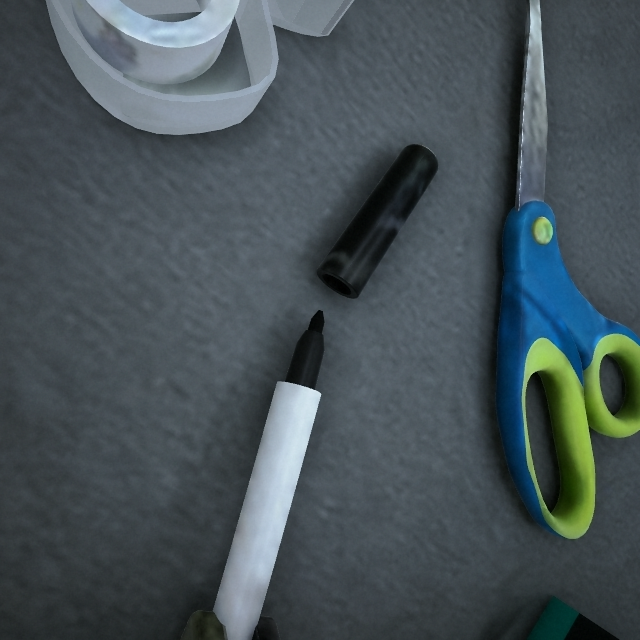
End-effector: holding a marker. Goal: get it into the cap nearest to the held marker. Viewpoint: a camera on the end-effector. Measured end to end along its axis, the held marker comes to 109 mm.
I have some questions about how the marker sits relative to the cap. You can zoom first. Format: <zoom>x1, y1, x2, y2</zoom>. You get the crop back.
<zoom>210, 210, 410, 410</zoom>
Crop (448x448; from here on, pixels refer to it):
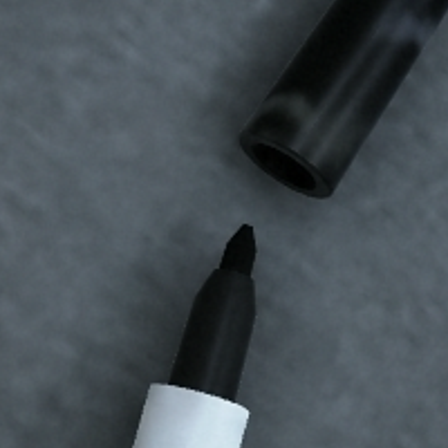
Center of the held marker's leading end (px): [247, 226]
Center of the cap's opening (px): [283, 167]
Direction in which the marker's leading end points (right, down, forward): [0.25, -0.92, 0.28]
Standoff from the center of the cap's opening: 9.7 mm
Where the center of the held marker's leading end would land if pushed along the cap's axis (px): [288, 165]
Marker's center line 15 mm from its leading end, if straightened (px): [183, 323]
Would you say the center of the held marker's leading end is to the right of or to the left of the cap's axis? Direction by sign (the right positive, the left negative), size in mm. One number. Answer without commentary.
0.3
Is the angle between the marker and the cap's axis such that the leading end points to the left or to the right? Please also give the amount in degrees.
Left, 17°
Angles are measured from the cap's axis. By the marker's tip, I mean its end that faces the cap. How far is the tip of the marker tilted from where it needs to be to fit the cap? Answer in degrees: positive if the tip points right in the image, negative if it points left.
-17°
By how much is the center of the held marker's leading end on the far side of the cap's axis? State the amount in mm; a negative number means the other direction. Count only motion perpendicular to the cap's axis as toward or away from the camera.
-1.9
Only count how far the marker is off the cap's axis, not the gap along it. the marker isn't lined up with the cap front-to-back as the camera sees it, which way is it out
forward, toward the camera
